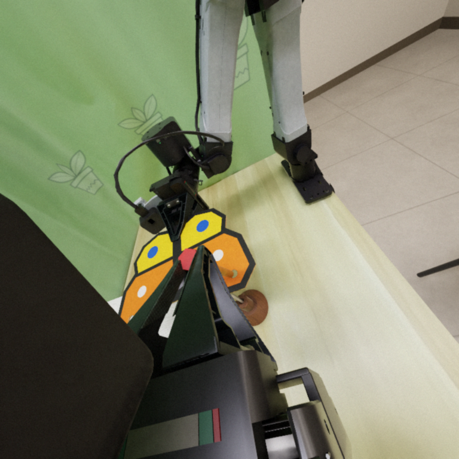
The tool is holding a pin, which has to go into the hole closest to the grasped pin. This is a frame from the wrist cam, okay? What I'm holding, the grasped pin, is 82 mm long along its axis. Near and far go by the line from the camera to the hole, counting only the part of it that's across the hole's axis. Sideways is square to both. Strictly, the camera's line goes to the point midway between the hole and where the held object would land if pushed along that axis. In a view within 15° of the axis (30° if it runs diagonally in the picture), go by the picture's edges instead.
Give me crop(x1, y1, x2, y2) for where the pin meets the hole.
crop(200, 200, 300, 300)
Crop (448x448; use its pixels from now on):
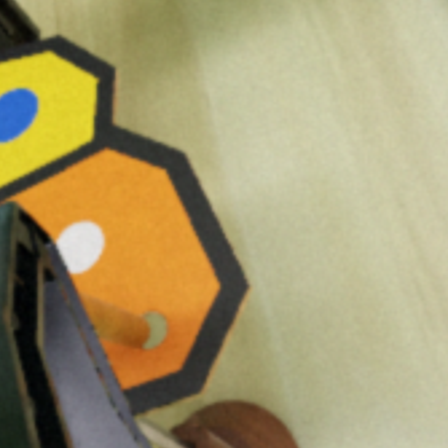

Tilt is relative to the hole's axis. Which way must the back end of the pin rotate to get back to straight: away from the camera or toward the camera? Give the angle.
Away from the camera, 9.8°

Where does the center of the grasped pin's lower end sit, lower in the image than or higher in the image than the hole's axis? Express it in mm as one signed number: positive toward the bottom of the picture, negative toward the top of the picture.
2

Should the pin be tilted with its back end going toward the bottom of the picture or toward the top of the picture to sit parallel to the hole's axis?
up
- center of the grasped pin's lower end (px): (137, 332)
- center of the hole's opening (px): (148, 329)
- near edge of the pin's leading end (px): (149, 341)
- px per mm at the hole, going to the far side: 3.4
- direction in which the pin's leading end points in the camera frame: [0.37, 0.36, 0.86]
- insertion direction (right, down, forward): [0.43, 0.52, 0.74]
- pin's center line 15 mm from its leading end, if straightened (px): (110, 311)
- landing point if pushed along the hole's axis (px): (143, 337)
